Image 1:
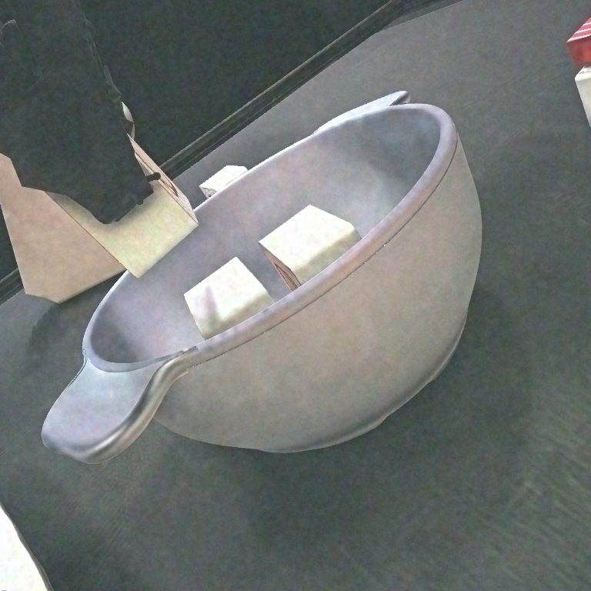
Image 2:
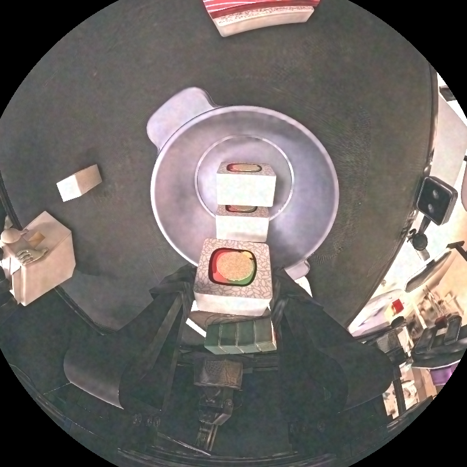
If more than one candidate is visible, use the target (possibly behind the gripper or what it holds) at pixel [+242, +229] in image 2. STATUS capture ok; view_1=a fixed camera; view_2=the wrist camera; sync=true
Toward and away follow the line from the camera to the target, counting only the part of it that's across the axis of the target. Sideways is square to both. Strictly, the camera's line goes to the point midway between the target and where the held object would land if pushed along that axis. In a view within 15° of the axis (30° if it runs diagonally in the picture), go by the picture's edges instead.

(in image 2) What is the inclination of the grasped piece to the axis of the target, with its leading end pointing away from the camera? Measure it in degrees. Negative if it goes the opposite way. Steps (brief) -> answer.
If it were straight, the grasped piece would be seen about 32° from end-on
It's seen about 39° from end-on
Its rear end leans 39 - 32 = 7° away from the camera, so its leading end points toward the camera
=> -7
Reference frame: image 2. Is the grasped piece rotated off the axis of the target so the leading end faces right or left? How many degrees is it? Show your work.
Leading end at (237, 223)
50 mm back along its center line: (232, 292)
If it were straight, that would be at (233, 284)
The difference has a component of 1.1 px left
At about 2.24 px/mm, that's 1.1 / 2.24 = 0.5 mm
Its rear end leans asin(0.5 / 50) = 1° that way, so its leading end points right
=> Right, 1°
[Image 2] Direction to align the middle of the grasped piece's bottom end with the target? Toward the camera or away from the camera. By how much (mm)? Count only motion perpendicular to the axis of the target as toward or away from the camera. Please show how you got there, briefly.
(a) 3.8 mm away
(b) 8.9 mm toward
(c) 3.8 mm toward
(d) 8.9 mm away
Image 2: leading end at (237, 223), target at (242, 229)
Image 1: leading end at (229, 253), target at (219, 290)
Let g be the gap along the axis, d the offset away from image 2's camera, and s the offset to the right in image 2
s ≈ -3.6 mm
In image 2 it looks -3.9 mm out along the axis: 0.56 g + 0.83 d + 0.02 s = -3.9
In image 1 it looks 7.1 mm out along the axis: 0.94 g + 0.01 d - 0.34 s = 7.1
Solving: g = 6.3 mm, d = -8.9 mm
=> d
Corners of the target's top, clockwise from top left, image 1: (181, 294), (235, 255), (265, 285), (199, 334)
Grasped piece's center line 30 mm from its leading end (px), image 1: (157, 176)
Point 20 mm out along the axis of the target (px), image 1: (179, 236)
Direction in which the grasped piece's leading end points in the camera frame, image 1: [0.61, 0.67, 0.42]
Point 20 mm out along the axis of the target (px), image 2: (242, 247)
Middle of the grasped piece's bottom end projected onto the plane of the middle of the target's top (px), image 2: (237, 218)
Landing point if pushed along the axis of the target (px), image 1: (241, 269)
